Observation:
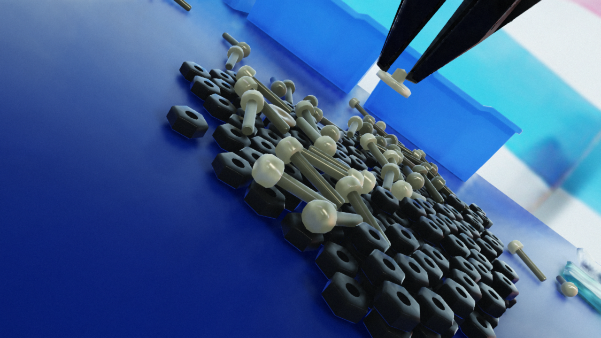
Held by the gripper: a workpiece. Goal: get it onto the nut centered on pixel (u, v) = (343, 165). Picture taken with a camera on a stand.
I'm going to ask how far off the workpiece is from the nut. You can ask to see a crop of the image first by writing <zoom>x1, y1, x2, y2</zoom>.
<zoom>270, 20, 450, 200</zoom>
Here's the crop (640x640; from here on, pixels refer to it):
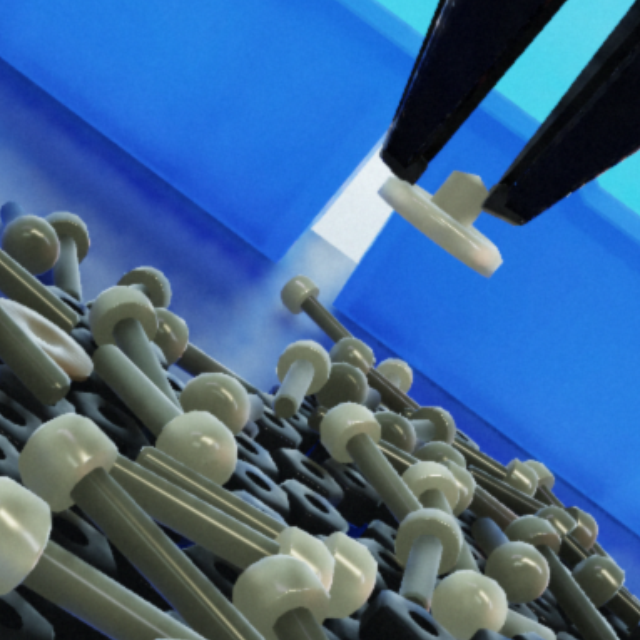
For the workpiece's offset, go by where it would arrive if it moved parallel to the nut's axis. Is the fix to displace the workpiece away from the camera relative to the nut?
No
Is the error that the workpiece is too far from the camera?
Yes
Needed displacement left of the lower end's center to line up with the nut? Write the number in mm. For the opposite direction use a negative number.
-3.2
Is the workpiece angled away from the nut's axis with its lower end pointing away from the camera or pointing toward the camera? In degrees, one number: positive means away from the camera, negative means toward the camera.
1
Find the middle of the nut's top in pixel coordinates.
(263, 515)
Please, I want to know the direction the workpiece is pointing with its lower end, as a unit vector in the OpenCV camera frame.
[-0.57, 0.75, 0.34]
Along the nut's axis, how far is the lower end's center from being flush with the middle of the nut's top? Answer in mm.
26.3 mm
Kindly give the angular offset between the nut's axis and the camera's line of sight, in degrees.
75°
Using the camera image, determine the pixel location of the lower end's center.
(433, 234)
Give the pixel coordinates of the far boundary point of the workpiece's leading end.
(436, 231)
